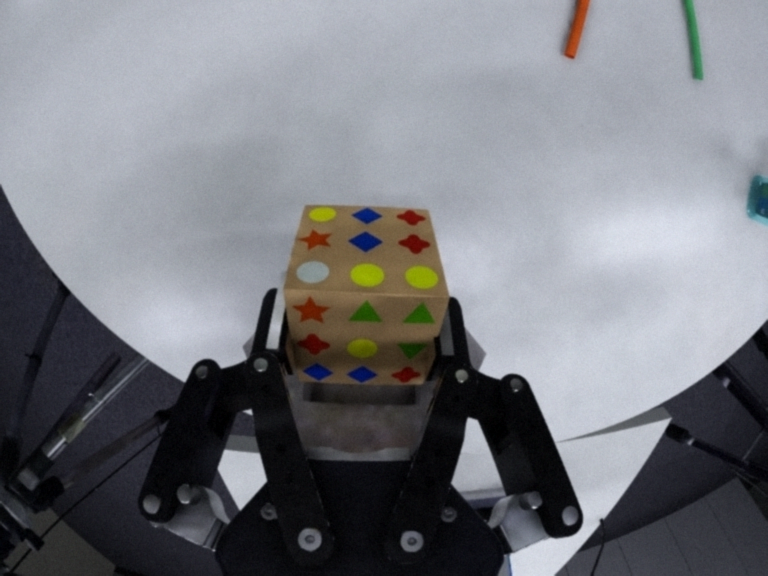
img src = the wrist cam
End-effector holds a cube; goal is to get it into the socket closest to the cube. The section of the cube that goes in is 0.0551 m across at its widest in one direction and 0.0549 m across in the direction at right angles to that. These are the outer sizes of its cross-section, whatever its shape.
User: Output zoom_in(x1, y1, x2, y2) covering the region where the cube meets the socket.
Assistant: zoom_in(220, 170, 520, 470)
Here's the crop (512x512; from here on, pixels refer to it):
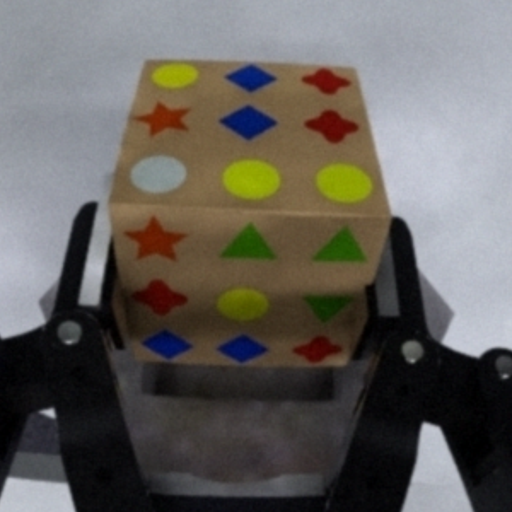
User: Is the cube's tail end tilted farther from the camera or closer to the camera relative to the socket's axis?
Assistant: Farther
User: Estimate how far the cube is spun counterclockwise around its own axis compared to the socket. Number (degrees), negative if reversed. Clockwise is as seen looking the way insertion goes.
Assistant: 1.4
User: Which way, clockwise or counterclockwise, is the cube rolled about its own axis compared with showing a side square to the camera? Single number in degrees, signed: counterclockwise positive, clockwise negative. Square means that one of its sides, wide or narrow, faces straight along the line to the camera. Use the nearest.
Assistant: 0.3
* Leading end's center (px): (244, 284)
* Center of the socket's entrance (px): (245, 310)
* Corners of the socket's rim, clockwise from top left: (161, 230), (335, 236), (345, 401), (139, 395)
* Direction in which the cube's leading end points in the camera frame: [-0.05, 0.73, 0.69]
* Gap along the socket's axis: 0.0133 m
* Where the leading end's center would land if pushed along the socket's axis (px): (244, 308)
